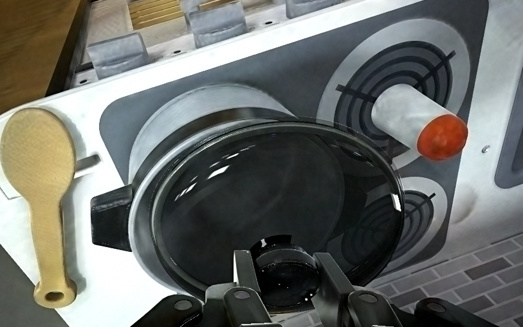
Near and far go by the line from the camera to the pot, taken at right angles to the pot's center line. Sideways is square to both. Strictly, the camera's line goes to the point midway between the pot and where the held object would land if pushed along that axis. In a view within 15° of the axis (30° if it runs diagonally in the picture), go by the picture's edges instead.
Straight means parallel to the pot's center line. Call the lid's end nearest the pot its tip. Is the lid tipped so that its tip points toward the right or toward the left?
Its tip points toward the right.

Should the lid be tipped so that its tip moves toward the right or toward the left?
Its tip should move toward the left.

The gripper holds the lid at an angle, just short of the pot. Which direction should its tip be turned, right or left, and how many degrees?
Left, 13 degrees

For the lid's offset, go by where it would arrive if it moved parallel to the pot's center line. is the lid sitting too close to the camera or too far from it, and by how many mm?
too close to the camera, 13.6 mm

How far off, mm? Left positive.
-14.2 mm

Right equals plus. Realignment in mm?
-14.2 mm
